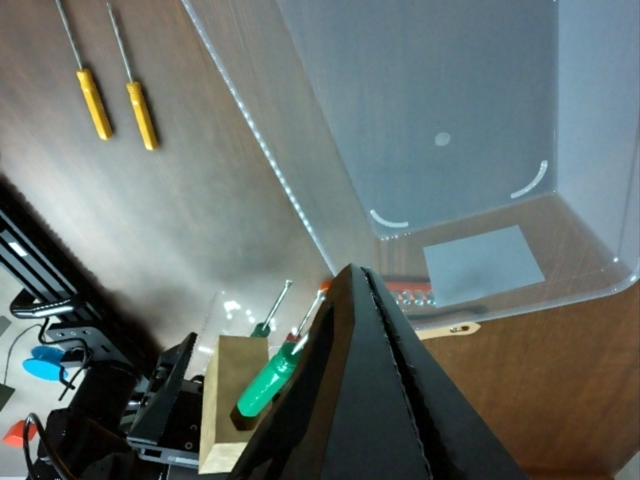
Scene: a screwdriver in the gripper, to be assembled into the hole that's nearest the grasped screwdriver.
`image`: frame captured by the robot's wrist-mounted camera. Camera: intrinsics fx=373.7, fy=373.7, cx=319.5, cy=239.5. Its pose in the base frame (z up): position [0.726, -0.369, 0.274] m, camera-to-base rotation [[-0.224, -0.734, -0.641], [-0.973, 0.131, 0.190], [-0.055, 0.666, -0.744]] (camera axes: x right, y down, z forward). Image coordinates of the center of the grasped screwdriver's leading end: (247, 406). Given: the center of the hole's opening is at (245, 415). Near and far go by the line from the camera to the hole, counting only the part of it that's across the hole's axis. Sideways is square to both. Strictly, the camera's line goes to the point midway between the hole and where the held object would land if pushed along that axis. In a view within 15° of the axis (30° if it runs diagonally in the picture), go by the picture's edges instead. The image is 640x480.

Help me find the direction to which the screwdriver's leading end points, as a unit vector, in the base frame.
[-0.76, 0.65, 0.04]
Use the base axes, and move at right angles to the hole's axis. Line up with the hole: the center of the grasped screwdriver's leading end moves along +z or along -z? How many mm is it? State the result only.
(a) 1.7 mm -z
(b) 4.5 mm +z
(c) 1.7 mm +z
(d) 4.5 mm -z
a
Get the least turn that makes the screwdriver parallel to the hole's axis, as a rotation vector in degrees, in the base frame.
[-1, -2, 6]
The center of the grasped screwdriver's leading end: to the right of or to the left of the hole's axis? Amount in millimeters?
left, 1.3 mm
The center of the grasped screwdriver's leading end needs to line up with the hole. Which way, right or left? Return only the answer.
right
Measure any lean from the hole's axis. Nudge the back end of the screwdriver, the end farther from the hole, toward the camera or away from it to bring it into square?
Toward the camera
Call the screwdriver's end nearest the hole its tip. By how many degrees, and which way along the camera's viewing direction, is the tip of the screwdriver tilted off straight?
4° toward the camera
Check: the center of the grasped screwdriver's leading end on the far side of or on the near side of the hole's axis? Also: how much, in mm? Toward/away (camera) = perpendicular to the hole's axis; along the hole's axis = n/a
near side, 2.3 mm
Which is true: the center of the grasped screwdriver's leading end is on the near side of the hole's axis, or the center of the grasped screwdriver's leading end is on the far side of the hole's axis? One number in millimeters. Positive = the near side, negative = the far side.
+2.3
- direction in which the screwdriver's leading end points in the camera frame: [-0.46, 0.67, 0.58]
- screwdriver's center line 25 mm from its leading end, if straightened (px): (261, 383)
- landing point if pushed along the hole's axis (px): (240, 418)
